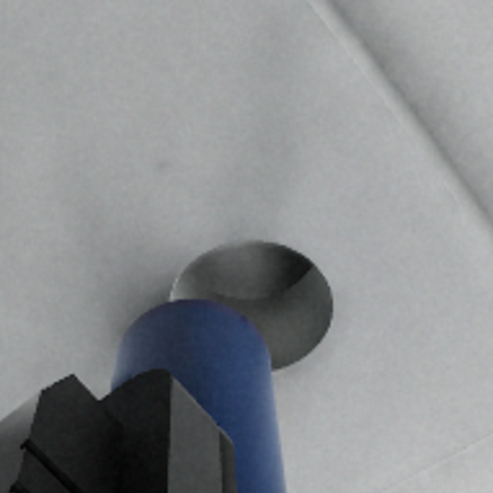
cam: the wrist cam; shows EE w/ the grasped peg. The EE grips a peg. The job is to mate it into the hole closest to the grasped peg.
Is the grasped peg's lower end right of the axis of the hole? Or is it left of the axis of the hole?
Left
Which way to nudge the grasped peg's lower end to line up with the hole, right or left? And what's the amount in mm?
6.0 mm right
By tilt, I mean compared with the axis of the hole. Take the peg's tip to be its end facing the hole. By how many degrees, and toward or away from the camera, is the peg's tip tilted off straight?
10.7 degrees, away from the camera.
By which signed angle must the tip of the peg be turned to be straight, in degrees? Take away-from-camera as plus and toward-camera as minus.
-10.7°
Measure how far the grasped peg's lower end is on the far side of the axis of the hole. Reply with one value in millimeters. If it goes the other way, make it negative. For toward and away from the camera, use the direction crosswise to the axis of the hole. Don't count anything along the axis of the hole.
3.9
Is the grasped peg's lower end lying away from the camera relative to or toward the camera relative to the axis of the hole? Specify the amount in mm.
3.9 mm away
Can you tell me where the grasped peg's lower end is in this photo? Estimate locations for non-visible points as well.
[192, 367]
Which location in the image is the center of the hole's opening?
[251, 310]
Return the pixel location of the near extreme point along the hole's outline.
[252, 241]
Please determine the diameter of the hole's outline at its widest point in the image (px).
162
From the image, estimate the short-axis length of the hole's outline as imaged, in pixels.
131
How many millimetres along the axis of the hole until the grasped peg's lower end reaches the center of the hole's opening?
4.4 mm
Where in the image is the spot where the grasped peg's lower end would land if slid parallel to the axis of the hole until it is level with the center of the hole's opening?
[193, 341]
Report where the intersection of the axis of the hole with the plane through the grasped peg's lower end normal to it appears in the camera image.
[252, 336]
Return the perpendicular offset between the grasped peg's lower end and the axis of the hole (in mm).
7.2
